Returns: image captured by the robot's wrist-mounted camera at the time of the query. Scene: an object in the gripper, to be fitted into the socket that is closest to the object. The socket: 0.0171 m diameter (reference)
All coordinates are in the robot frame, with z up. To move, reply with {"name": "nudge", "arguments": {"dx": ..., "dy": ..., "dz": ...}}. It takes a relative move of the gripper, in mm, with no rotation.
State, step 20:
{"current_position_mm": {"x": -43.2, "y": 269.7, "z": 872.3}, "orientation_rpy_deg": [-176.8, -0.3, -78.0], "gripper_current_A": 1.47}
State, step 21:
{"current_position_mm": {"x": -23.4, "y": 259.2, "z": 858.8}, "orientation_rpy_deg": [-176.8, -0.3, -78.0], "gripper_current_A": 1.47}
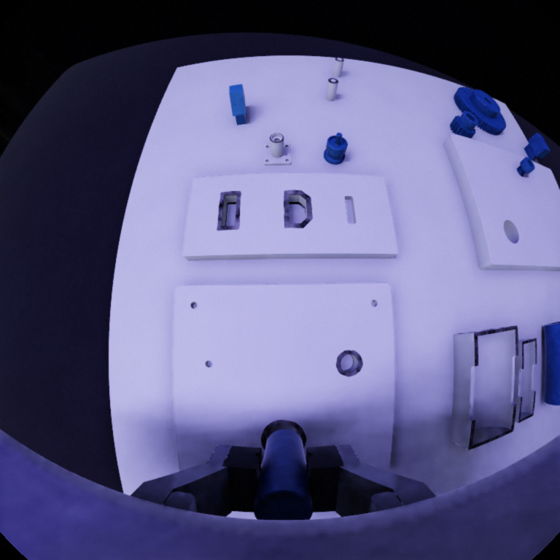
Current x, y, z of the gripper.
{"x": -23.4, "y": 259.2, "z": 858.8}

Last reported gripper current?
1.47 A
